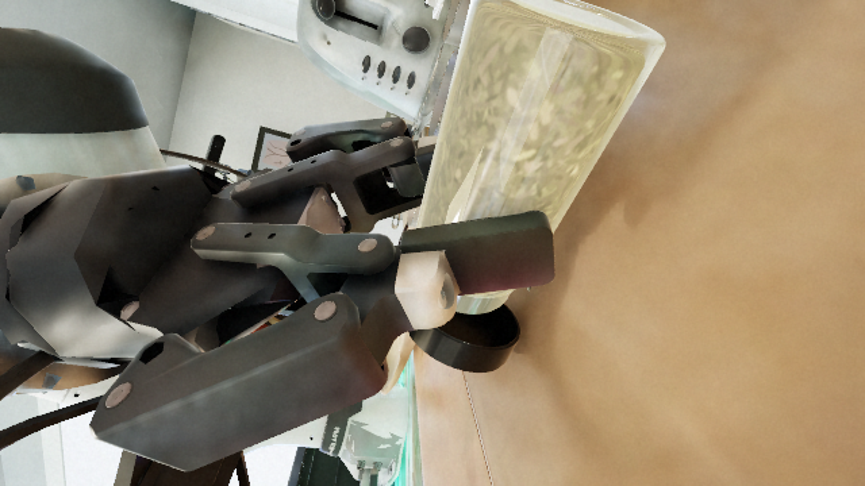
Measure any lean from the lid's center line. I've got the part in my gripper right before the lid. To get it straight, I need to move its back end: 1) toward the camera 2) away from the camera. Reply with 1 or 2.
2
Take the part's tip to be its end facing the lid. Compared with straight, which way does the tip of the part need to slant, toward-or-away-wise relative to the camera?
Toward the camera
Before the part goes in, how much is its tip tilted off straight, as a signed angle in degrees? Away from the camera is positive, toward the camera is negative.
+20.0°
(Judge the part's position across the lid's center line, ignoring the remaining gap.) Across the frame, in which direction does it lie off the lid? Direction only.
left
